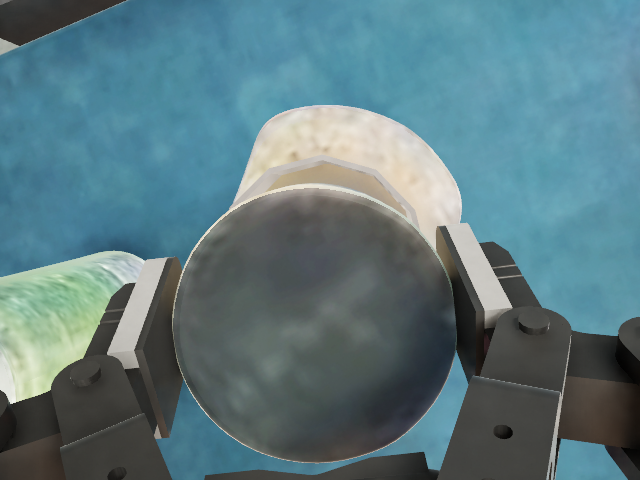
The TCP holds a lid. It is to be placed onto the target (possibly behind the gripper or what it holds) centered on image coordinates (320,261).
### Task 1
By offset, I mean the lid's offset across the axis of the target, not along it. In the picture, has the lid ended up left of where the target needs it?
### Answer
Yes

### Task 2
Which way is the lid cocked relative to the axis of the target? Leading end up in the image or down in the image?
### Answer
Up

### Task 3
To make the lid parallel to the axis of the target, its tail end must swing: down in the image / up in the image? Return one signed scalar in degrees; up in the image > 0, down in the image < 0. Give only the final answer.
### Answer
2

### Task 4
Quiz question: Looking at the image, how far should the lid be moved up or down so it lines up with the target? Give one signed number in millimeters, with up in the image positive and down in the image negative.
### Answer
+10 mm

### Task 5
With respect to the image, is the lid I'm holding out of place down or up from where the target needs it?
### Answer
down

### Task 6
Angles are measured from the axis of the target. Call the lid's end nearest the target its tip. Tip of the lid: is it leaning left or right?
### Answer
Left.

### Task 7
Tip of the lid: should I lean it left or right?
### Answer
Right.

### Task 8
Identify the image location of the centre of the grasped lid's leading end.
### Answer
(315, 304)

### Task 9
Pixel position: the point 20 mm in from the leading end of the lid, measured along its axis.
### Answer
(314, 324)

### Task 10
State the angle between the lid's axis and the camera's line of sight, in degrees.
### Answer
12 degrees

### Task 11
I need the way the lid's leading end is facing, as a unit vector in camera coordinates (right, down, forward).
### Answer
[0.00, -0.11, 0.99]

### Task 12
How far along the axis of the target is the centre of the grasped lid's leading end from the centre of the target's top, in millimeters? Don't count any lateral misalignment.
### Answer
Can't tell exactly from nearly end-on: roughly 4 to 22 mm. A side view would help.

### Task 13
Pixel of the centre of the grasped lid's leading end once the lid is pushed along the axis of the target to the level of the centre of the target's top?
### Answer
(317, 299)
